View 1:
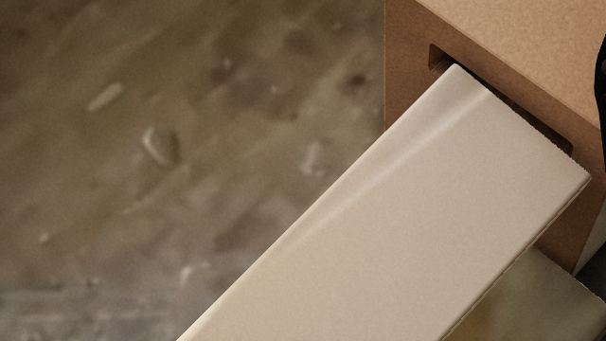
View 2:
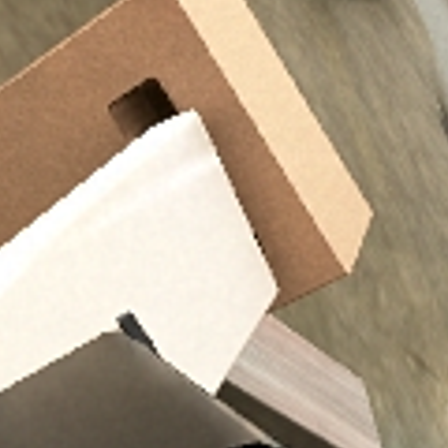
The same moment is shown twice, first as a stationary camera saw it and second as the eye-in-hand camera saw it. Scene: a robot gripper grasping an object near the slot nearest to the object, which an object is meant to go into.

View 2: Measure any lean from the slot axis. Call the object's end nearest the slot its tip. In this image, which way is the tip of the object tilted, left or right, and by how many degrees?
Right, 3 degrees

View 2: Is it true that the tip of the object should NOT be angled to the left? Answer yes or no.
no

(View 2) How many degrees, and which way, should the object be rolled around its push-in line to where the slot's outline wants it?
8° counterclockwise.

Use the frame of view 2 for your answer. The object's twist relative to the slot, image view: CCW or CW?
CW

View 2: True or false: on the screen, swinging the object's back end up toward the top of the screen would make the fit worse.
False

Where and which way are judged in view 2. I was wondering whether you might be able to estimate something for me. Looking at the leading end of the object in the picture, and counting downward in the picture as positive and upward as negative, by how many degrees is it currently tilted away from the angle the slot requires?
-2°

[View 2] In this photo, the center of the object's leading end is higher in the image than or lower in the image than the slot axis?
lower

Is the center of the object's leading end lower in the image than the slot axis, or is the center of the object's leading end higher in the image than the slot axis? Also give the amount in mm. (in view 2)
lower, 5.7 mm
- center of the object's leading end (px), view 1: (518, 126)
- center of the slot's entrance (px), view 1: (497, 105)
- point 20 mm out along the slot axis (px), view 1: (449, 152)
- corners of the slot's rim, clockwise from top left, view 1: (429, 41), (574, 144), (565, 170), (427, 69)
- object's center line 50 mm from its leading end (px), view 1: (393, 256)
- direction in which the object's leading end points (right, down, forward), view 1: [0.69, -0.68, 0.23]
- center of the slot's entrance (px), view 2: (186, 181)
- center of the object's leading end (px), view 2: (215, 212)
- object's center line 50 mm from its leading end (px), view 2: (140, 298)
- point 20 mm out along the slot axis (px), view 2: (163, 207)
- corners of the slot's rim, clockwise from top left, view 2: (104, 106), (154, 73), (268, 255), (217, 282)
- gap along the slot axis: 3.0 mm
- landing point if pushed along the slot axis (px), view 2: (218, 208)
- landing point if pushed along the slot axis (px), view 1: (525, 118)
